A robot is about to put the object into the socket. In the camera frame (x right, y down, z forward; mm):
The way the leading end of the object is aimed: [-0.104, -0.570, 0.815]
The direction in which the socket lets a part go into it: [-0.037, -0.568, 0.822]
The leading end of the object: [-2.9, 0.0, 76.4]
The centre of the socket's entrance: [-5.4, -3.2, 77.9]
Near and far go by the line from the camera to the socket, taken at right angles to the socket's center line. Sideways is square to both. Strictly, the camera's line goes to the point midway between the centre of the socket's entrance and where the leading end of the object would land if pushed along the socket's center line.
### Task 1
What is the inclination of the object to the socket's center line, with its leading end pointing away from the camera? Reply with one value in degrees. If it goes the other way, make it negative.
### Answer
0
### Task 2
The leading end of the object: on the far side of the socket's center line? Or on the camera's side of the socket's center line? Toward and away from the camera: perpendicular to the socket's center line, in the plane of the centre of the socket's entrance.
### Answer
Far side
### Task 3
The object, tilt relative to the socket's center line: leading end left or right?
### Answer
Left
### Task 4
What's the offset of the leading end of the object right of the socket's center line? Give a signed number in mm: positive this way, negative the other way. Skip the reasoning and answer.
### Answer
+2.4
